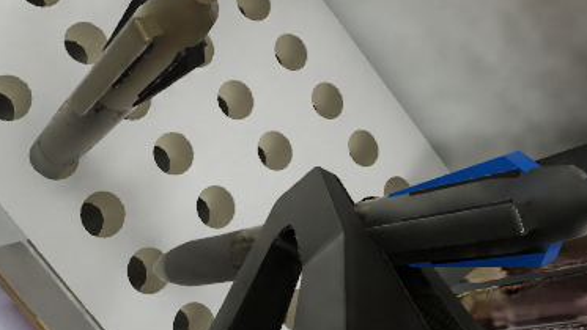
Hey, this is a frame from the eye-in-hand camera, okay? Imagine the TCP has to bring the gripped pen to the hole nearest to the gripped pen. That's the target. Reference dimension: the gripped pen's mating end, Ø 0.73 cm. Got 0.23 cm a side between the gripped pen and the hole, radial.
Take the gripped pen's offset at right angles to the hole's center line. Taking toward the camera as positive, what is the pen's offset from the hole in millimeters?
-2.0 mm
